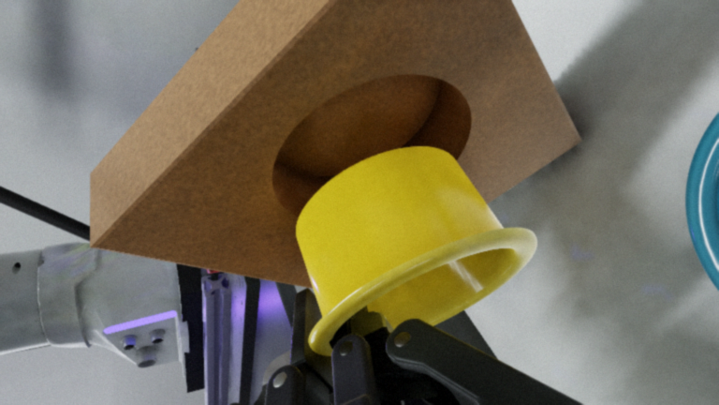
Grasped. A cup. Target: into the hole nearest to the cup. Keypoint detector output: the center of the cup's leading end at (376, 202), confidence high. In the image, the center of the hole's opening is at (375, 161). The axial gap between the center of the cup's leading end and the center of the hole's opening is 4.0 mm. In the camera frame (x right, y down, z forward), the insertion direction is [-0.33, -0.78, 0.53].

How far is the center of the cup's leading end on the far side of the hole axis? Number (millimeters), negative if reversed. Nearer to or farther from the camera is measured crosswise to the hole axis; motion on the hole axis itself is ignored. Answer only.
19.7
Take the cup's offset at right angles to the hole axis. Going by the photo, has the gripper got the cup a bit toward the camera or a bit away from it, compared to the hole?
A bit away from the camera, 19.7 mm.
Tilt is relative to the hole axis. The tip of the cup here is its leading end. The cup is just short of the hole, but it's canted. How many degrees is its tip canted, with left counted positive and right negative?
+2°
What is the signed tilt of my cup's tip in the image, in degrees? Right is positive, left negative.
-2°
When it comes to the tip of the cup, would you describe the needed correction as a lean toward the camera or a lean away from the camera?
Away
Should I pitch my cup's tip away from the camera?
Yes.
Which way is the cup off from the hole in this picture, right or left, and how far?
Left, 6.2 mm
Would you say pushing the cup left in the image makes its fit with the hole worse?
Yes
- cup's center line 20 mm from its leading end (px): (397, 243)
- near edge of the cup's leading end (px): (355, 160)
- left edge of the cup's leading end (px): (302, 239)
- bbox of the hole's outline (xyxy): [272, 74, 471, 223]
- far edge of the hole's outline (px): (396, 209)
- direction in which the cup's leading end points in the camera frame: [-0.38, -0.79, 0.48]
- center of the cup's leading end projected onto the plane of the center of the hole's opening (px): (373, 194)
